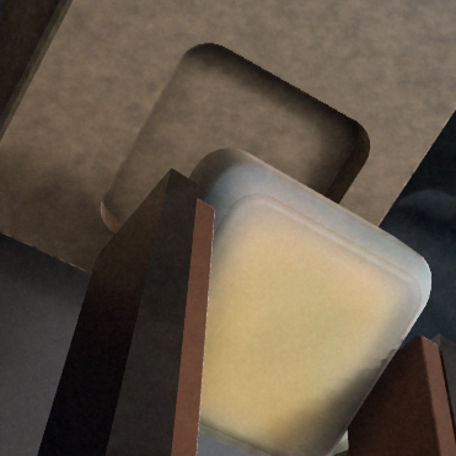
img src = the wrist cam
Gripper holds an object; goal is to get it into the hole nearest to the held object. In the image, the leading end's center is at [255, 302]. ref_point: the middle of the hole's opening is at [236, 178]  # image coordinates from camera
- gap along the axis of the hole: 36 mm
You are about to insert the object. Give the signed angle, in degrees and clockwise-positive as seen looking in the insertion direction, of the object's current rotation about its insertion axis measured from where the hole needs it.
+2°
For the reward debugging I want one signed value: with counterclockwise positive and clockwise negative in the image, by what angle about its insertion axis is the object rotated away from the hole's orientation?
-2°
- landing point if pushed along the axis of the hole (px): [224, 207]
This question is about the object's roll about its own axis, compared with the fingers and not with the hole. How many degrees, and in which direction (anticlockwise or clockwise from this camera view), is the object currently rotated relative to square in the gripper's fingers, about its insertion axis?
3°, anticlockwise
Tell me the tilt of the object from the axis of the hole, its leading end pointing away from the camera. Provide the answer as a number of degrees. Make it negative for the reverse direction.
4
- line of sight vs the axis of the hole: 21°
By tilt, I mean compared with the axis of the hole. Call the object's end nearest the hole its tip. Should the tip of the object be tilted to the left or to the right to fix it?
The tip should be tilted to the right.
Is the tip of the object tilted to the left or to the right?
The tip is tilted to the left.
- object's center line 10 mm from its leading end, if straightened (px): [266, 337]
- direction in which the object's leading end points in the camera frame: [-0.27, -0.31, 0.91]
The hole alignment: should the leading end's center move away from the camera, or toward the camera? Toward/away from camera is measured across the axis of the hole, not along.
toward
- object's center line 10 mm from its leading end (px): [275, 328]
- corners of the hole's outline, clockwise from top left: [196, 29], [382, 136], [271, 308], [88, 221]
